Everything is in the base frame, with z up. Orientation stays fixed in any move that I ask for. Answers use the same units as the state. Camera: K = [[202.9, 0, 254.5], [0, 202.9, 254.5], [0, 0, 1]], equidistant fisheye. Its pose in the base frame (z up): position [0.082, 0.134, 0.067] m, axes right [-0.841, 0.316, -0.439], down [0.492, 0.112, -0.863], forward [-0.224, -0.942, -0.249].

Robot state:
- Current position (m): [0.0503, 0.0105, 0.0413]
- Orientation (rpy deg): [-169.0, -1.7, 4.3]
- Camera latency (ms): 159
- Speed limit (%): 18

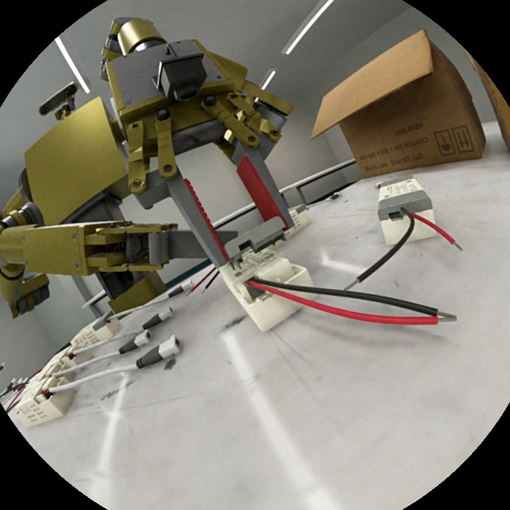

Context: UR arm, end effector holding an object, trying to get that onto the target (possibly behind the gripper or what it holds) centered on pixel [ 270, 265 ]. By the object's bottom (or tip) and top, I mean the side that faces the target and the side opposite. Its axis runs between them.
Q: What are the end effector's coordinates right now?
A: [0.0503, 0.0105, 0.0413]
